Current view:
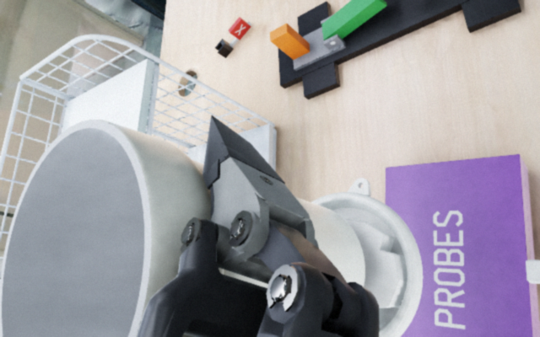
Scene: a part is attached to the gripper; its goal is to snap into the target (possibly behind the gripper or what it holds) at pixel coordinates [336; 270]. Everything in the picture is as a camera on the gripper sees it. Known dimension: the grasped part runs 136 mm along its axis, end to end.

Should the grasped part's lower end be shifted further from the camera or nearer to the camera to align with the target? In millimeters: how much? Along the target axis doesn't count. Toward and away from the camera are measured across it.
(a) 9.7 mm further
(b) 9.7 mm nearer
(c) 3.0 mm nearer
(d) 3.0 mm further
b

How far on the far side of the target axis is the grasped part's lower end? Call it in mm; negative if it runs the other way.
+9.7

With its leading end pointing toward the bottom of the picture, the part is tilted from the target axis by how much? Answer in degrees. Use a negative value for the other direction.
-4

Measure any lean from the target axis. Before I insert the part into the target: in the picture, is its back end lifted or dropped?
Dropped
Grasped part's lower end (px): (309, 267)
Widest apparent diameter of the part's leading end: 127 px
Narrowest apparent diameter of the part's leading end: 104 px
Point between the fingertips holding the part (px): (151, 244)
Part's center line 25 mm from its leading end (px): (282, 267)
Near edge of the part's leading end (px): (366, 276)
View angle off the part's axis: 33°
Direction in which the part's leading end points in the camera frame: [0.62, 0.19, 0.76]
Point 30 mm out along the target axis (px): (307, 265)
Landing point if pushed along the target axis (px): (321, 269)
